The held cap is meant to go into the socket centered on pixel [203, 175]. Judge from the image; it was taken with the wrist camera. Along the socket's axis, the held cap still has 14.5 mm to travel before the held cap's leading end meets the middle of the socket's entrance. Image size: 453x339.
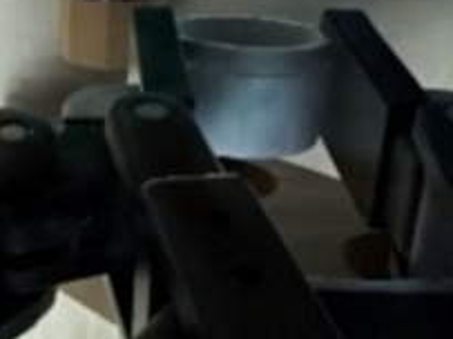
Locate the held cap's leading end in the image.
(238, 136)
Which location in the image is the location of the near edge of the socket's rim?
(200, 201)
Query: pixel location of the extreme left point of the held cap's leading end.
(160, 129)
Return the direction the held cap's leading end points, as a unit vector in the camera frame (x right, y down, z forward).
[-0.02, 0.98, 0.19]
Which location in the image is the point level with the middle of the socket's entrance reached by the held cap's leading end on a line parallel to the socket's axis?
(232, 212)
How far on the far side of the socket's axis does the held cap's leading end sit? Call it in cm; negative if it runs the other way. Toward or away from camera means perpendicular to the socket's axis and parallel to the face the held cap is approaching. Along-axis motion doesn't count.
-1.92
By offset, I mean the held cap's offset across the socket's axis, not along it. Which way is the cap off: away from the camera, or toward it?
toward
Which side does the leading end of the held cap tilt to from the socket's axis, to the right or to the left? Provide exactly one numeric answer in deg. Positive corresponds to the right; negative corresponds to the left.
0.3
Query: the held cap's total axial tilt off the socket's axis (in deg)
1.5°
